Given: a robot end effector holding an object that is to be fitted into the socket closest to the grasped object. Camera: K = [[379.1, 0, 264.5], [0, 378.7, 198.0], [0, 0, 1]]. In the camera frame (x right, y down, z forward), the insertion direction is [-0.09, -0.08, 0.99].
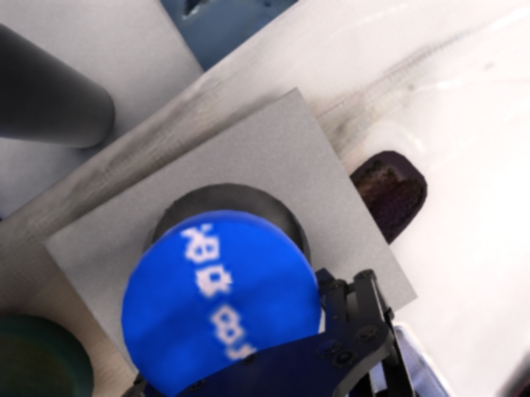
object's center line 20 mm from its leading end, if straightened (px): (223, 311)
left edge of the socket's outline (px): (140, 265)
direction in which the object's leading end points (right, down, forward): [-0.08, -0.12, 0.99]
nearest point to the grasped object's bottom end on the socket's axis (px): (227, 275)
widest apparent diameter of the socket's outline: 172 px
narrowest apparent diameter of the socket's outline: 165 px
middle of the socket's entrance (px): (227, 268)
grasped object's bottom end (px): (224, 293)
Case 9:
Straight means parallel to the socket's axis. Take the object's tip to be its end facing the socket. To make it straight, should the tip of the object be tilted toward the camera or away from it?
The tip should be tilted 2° away from the camera.
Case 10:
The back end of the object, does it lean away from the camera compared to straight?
Yes
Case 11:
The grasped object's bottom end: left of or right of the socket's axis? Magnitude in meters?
0.001 m left
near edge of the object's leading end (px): (229, 208)
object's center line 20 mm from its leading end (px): (223, 313)
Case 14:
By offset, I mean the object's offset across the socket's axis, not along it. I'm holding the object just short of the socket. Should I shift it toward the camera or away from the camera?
I should shift it toward the camera.
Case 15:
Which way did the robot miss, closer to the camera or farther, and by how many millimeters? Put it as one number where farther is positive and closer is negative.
+8 mm
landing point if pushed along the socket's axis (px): (225, 285)
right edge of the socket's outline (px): (311, 271)
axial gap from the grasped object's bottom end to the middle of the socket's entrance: 0.012 m
